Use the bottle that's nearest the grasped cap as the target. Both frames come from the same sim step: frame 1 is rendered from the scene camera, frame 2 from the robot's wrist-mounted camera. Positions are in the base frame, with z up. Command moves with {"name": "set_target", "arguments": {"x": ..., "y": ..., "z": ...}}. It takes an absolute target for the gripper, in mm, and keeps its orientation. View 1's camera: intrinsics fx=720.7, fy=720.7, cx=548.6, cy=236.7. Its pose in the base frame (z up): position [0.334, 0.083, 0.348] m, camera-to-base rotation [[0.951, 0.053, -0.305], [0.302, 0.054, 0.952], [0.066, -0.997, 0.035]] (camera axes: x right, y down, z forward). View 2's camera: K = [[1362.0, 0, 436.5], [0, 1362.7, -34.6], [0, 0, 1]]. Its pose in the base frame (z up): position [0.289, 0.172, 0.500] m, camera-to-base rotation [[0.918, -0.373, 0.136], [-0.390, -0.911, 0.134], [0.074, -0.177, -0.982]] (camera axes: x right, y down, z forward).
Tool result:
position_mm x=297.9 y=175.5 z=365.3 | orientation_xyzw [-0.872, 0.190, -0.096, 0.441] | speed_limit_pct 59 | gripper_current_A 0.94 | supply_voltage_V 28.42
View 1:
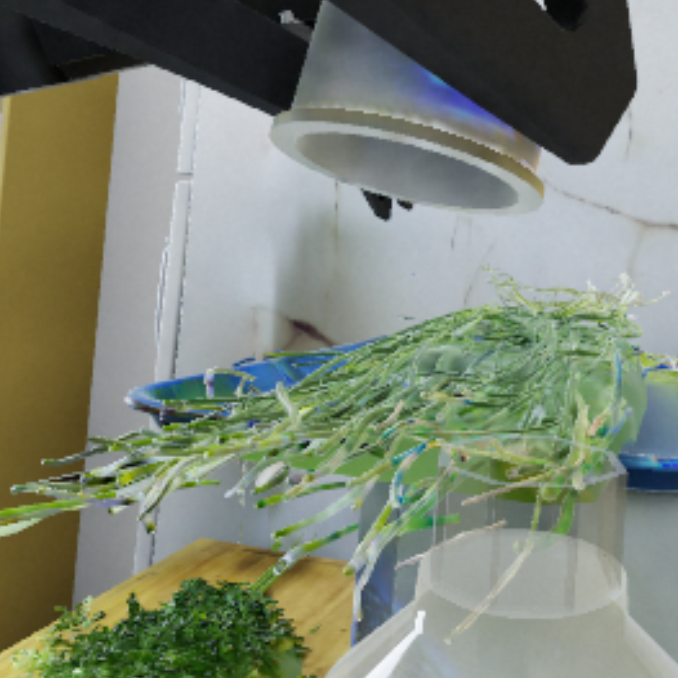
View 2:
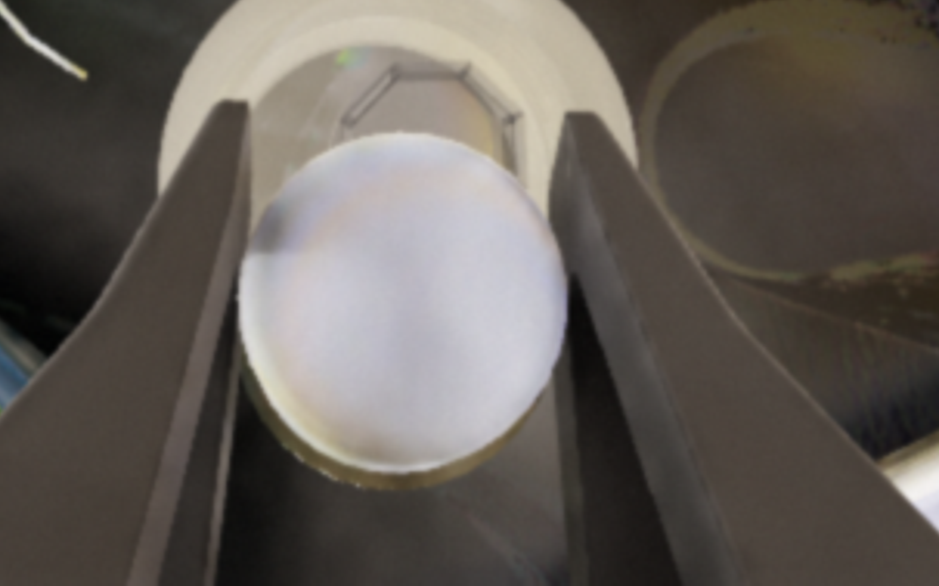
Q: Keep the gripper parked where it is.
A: {"name": "set_target", "arguments": {"x": 297.9, "y": 175.5, "z": 365.3}}
